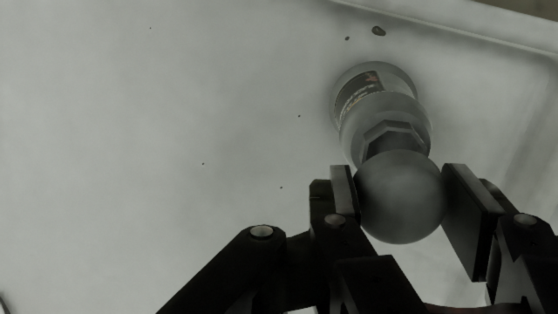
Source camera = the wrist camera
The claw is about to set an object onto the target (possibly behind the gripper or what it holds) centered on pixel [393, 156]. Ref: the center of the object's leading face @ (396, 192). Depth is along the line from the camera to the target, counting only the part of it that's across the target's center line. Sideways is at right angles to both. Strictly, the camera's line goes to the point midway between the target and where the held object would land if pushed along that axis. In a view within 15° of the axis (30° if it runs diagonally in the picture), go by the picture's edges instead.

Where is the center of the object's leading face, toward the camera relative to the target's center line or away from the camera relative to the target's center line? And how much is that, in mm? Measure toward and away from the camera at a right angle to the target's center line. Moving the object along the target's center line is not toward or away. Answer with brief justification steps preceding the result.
Leading end at (396, 192), target at (393, 156)
Gap along the axis ≈ 25.7 mm
Pushed straight on, it lands at (385, 161)
Its miss has a component of 1.0 px away from the camera
Scale that way ≈ 2.4 px/mm
Offset = 1.0 / 2.4 = 0.4 mm
Final answer: away, 0.4 mm

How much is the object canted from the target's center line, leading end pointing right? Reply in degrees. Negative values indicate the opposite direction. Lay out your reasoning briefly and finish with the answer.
Leading end at (396, 192)
10 mm back along its center line: (401, 207)
If it were straight, that would be at (401, 206)
The difference has a component of 0.1 px right
At about 3.25 px/mm, that's 0.1 / 3.25 = 0.0 mm
Its back end leans asin(0.0 / 10) = 0° that way
Final answer: 0

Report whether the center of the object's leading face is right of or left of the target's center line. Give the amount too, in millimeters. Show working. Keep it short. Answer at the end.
Leading end at (396, 192), target at (393, 156)
Gap along the axis ≈ 25.7 mm
Pushed straight on, it lands at (385, 161)
Its miss has a component of 9.7 px left
Scale that way ≈ 2.7 px/mm
Offset = 9.7 / 2.7 = 3.6 mm
Final answer: left, 3.6 mm

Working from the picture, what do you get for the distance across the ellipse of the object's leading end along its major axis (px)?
96 px

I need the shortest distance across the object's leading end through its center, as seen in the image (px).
81 px

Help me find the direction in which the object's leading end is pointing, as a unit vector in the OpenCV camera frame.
[0.03, -0.42, 0.91]

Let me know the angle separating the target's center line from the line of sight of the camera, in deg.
25°
